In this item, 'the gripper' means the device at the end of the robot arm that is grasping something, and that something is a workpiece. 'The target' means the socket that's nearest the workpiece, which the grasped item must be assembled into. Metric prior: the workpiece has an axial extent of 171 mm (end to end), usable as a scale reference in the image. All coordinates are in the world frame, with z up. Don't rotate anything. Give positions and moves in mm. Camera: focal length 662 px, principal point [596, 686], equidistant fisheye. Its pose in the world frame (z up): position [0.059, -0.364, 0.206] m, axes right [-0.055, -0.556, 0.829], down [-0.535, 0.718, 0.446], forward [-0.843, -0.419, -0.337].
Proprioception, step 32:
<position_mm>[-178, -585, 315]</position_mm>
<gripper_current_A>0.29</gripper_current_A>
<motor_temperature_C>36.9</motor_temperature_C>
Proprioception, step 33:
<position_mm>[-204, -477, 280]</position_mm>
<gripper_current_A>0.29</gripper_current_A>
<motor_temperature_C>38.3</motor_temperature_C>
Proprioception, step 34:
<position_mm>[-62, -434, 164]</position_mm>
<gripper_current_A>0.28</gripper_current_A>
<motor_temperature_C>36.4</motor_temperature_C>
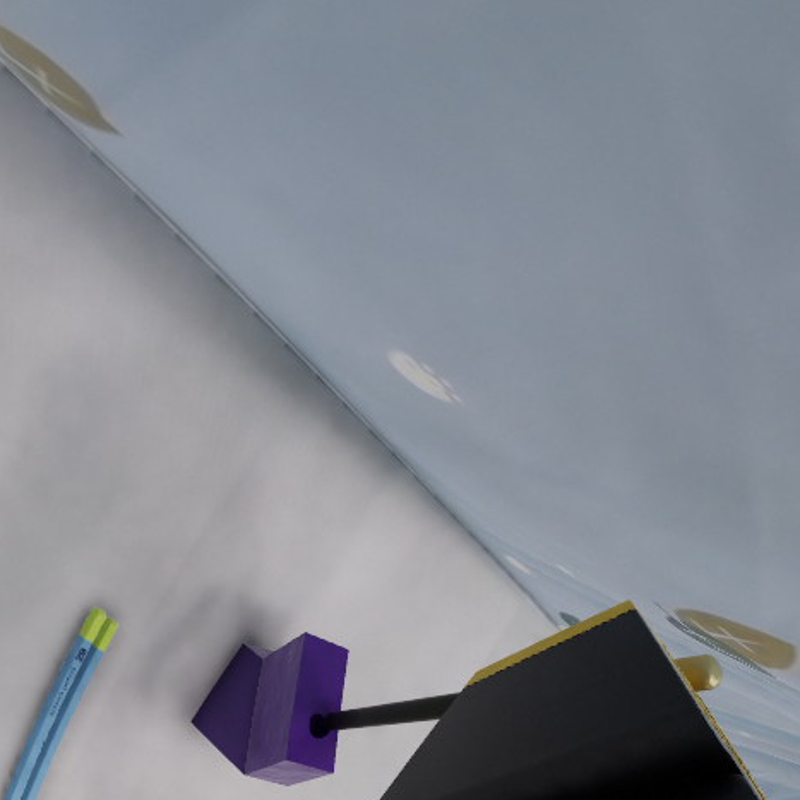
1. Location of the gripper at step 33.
[-204, -477, 280]
